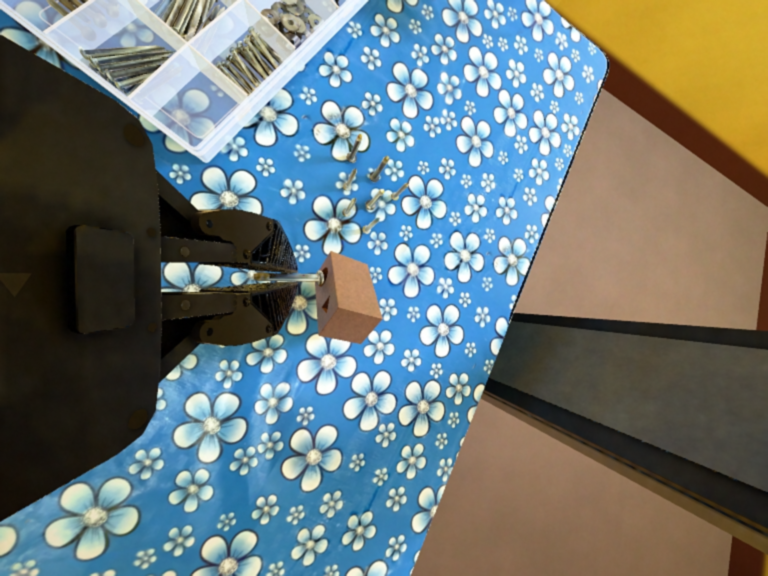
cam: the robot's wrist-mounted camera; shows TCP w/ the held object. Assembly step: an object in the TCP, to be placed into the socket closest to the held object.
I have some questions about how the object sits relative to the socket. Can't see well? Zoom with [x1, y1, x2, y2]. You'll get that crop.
[250, 210, 350, 310]
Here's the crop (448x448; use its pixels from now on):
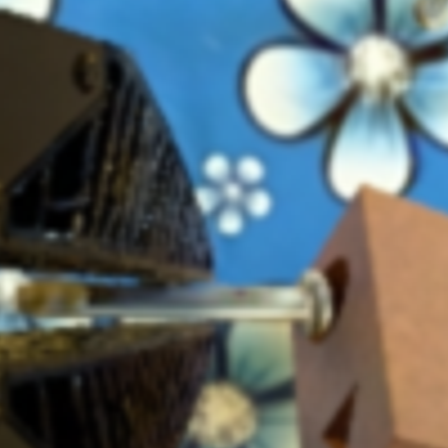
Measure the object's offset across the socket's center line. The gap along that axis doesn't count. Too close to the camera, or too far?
Too close.
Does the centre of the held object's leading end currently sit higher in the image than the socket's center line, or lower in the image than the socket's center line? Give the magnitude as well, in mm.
Lower, 1.0 mm
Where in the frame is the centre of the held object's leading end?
(325, 305)
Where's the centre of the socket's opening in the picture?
(328, 300)
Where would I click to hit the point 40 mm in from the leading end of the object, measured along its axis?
(74, 300)
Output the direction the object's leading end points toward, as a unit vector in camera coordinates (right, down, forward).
[0.83, 0.00, 0.55]
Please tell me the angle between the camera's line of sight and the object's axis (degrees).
69°
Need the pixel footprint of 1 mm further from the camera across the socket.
1.9
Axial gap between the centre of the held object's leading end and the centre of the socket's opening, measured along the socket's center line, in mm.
3.0 mm
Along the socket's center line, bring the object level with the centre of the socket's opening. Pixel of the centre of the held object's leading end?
(341, 310)
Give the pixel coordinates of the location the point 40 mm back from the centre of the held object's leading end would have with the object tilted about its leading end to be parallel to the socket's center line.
(83, 229)
